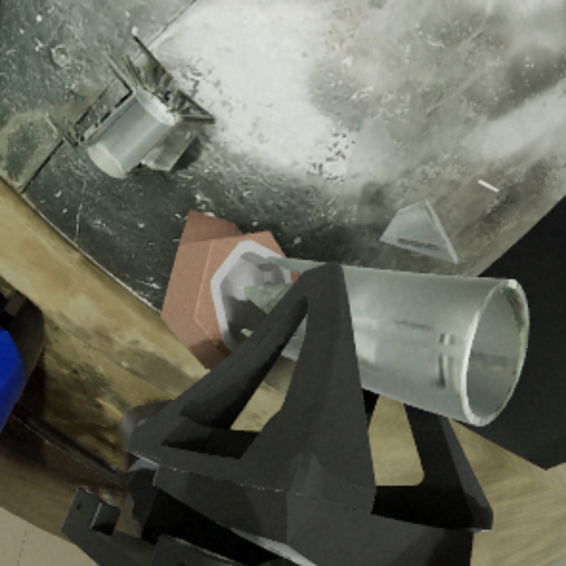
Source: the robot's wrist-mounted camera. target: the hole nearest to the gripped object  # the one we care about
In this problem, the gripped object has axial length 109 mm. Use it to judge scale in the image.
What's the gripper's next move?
Swing the gripped object's rear end 11° up in the image and 13° farther from the camera, pivoting on its leading end. Then slide it straight in.

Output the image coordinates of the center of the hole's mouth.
(256, 299)

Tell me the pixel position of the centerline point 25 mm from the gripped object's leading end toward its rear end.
(303, 310)

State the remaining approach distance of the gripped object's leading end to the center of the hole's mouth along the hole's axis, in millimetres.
8.1 mm

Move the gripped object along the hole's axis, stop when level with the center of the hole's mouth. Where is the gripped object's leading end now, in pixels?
(256, 300)
